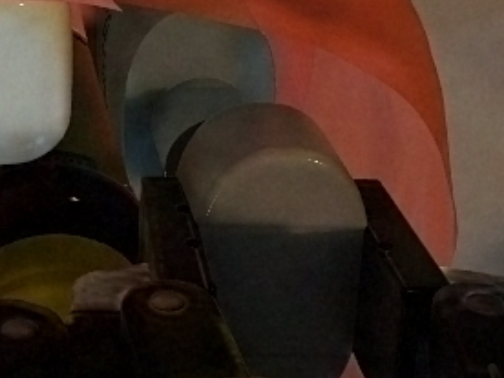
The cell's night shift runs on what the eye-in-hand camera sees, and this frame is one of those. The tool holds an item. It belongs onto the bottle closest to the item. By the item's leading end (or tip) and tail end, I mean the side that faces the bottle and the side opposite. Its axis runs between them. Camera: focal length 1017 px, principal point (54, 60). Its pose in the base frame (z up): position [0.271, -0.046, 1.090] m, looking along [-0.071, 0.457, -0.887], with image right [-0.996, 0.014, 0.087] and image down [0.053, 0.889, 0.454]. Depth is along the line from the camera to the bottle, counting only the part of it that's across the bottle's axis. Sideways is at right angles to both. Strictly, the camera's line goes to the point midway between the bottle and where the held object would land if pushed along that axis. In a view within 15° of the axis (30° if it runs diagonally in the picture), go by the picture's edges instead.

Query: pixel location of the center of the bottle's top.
(217, 163)

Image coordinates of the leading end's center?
(251, 229)

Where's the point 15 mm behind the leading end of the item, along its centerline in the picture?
(268, 273)

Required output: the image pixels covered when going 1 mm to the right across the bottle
6.0

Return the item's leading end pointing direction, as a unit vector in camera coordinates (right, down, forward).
[0.01, -0.29, 0.96]

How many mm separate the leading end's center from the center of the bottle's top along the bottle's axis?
6.3 mm

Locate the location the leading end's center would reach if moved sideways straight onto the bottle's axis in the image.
(226, 184)

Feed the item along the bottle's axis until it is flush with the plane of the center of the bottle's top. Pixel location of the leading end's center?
(241, 207)

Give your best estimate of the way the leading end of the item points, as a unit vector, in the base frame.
[-0.09, 0.18, -0.98]

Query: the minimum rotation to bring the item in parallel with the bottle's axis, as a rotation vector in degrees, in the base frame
[-10, -5, 0]

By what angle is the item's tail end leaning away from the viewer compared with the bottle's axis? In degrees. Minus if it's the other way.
-11.3

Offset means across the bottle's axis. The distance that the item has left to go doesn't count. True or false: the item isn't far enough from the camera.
False

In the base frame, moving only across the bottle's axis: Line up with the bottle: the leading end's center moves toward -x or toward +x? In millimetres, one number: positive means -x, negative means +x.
-4.8

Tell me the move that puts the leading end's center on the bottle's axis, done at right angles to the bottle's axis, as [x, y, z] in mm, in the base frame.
[4.8, -9.4, 0.0]
